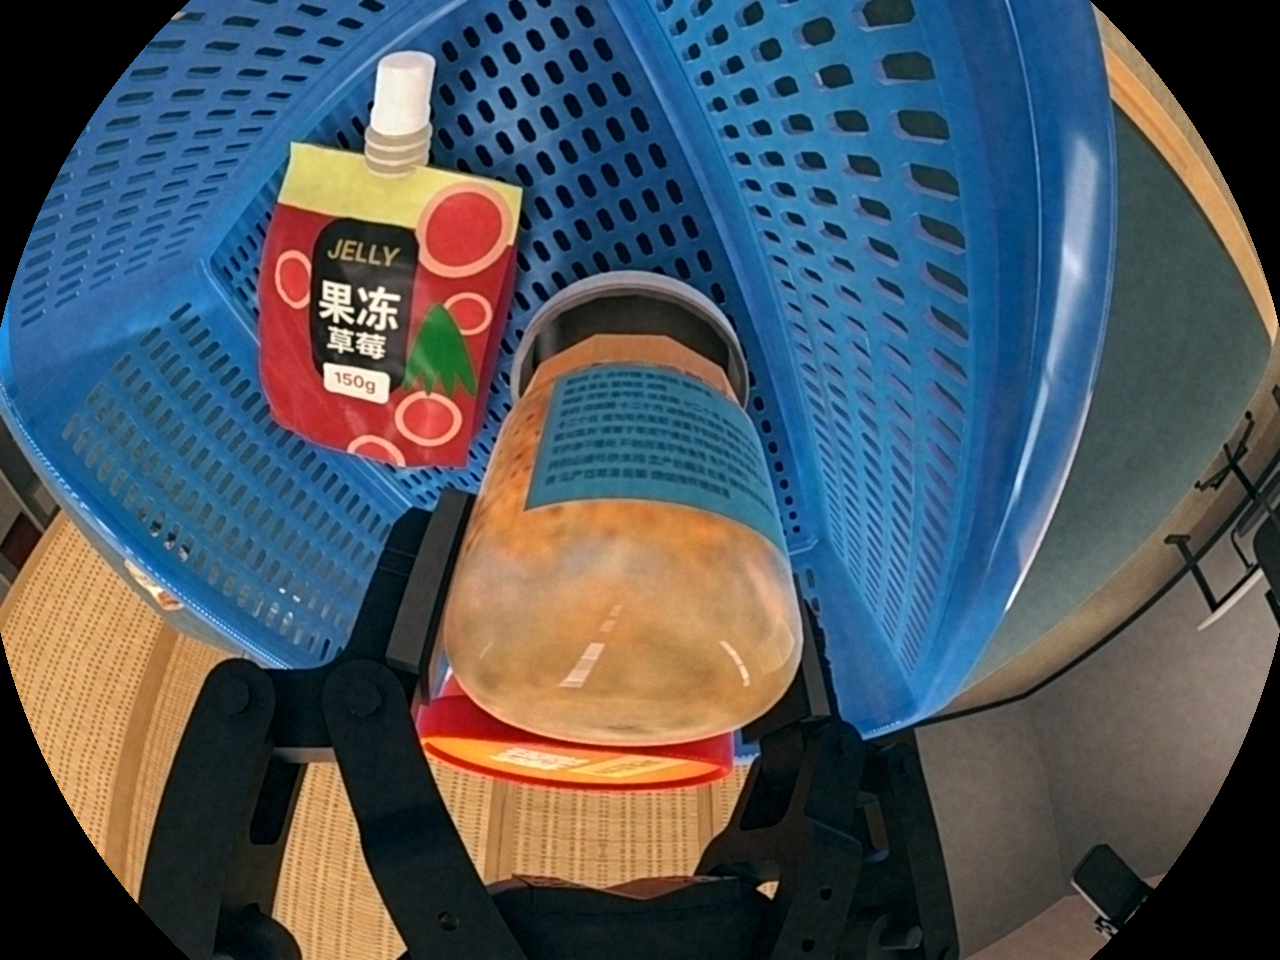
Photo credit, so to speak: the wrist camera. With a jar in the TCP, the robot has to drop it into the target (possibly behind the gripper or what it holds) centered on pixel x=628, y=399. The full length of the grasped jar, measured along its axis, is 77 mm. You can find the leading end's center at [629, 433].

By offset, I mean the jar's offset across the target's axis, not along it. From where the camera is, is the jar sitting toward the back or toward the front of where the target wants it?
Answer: back
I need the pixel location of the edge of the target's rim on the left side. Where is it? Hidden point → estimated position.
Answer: [518, 395]
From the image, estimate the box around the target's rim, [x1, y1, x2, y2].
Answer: [519, 294, 740, 478]
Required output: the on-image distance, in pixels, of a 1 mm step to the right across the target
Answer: 3.5
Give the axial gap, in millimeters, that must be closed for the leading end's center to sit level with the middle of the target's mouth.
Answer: 10.9 mm
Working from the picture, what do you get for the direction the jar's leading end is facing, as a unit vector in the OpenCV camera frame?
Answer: [0.01, -0.72, 0.69]
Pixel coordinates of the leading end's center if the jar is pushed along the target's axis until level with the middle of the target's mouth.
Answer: [630, 410]
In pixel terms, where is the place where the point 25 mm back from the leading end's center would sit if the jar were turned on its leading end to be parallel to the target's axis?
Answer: [626, 500]
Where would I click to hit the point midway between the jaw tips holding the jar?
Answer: [621, 561]
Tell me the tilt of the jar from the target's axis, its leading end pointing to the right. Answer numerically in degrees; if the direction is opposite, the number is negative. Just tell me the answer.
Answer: 0
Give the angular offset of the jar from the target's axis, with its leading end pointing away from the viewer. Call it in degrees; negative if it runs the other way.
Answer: -1
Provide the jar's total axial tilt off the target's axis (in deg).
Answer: 1
